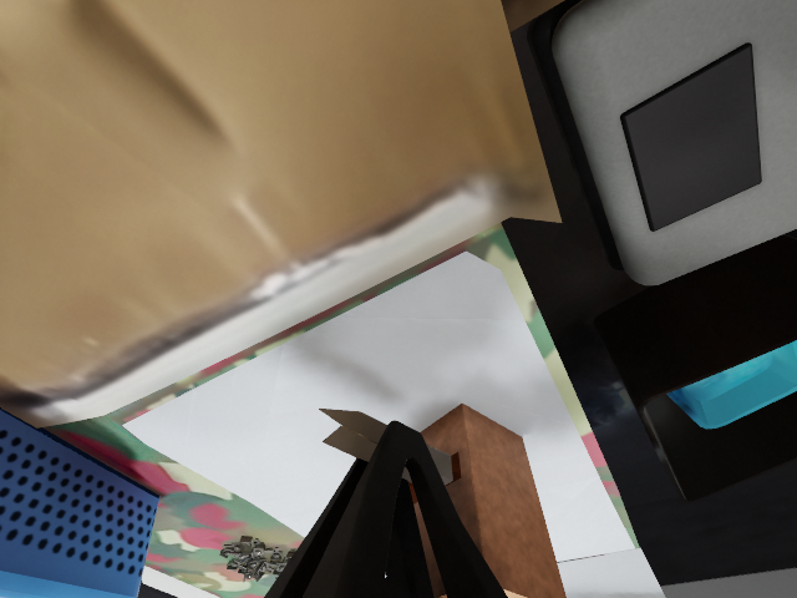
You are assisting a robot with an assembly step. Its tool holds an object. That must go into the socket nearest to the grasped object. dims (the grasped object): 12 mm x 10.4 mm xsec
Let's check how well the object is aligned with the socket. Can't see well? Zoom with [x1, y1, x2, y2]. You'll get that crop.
[320, 400, 480, 560]
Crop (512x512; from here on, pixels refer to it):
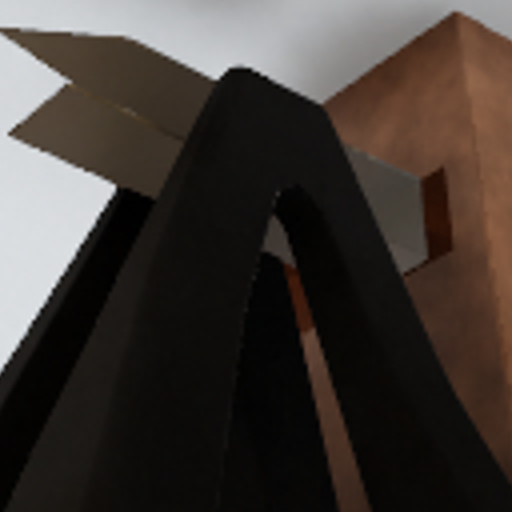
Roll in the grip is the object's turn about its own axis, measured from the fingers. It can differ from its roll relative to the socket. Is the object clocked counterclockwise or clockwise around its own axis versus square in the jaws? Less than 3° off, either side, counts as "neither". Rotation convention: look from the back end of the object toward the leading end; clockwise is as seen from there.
neither
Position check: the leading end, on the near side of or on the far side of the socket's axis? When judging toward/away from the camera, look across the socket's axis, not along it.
near side
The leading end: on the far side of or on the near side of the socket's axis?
near side
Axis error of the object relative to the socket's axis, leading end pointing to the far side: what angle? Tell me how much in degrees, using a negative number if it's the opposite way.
0
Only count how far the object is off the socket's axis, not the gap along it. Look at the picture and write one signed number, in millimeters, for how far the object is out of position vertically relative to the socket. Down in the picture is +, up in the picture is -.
+2 mm
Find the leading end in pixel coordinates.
(392, 238)
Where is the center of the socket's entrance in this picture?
(414, 226)
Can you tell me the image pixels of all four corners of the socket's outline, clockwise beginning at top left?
(379, 205), (444, 165), (454, 249), (384, 288)
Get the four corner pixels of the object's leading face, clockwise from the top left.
(358, 217), (421, 179), (429, 260), (362, 298)
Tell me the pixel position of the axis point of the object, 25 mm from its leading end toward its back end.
(234, 164)
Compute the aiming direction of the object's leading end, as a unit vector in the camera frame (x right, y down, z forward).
[0.79, 0.51, 0.35]
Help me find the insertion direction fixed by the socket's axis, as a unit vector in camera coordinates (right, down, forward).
[0.79, 0.51, 0.34]
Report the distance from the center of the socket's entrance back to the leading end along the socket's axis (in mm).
7
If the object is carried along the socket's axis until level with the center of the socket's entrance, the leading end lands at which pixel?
(431, 256)
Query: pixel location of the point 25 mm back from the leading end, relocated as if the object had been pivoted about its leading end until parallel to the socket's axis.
(234, 164)
